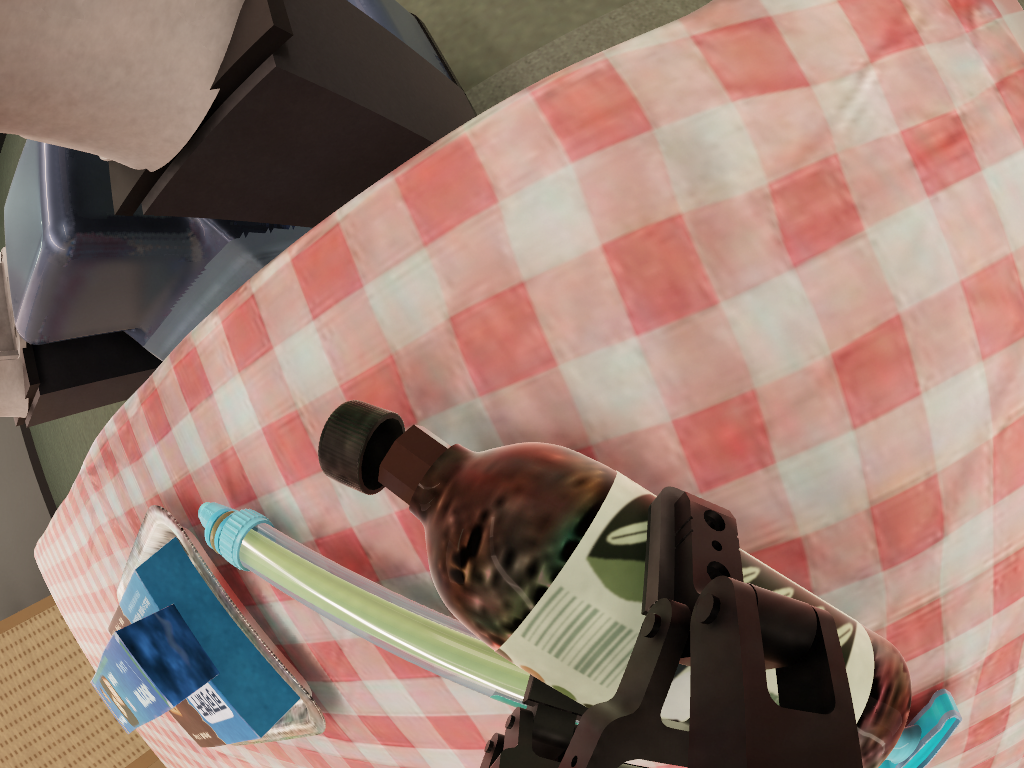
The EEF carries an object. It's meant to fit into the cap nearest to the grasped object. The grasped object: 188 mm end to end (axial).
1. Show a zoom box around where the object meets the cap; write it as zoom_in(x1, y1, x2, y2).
zoom_in(340, 300, 680, 640)
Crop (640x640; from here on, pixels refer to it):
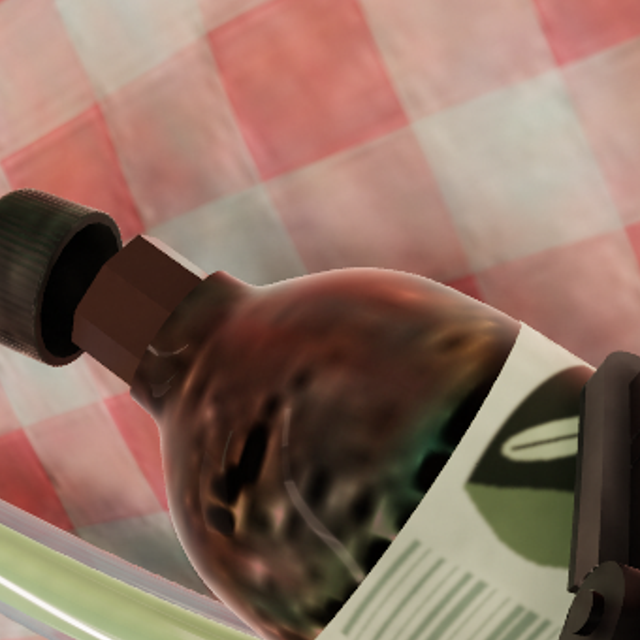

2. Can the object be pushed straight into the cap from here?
Not yet. Swing the object's tail end 15.8 degrees up in the image and 6.3 degrees towards the camera, pivoting on its leading end. Move the object 2 mm down in the image. Then slide it straight in.

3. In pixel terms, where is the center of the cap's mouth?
(81, 290)

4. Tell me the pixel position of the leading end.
(114, 288)

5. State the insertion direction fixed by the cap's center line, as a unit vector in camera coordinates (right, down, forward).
[-0.93, -0.25, 0.27]

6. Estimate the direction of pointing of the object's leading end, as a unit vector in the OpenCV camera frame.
[-0.82, -0.52, 0.22]

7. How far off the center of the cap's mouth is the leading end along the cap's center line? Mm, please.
6 mm

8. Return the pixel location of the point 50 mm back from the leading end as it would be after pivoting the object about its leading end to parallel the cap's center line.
(392, 382)
